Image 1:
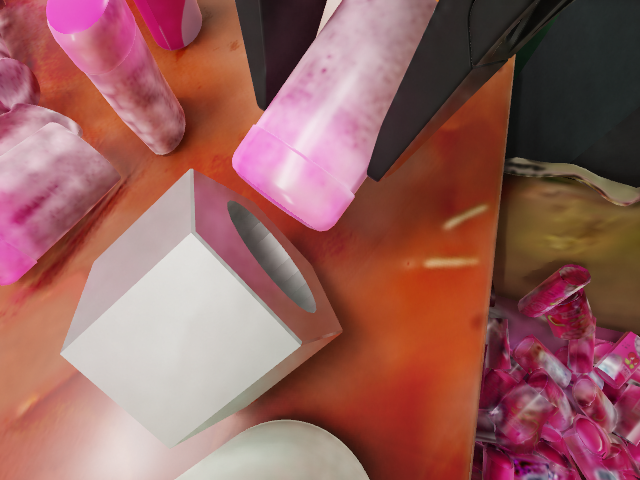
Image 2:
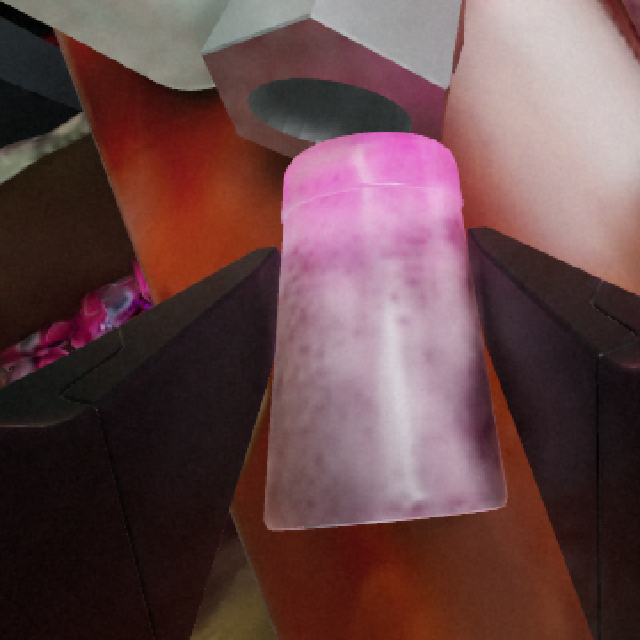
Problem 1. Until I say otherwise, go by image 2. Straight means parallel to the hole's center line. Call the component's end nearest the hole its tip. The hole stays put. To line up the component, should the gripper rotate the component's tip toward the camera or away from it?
Rotate the tip 4° toward the camera.
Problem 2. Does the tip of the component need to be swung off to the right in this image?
Yes.
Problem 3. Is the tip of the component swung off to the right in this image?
No.
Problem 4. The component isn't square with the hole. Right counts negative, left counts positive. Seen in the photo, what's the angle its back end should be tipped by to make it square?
14°
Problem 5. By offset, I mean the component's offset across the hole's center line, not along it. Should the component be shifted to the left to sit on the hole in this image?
Yes
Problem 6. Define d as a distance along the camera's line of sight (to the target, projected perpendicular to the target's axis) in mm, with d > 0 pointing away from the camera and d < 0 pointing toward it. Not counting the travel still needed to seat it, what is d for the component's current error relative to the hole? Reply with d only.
-3.0
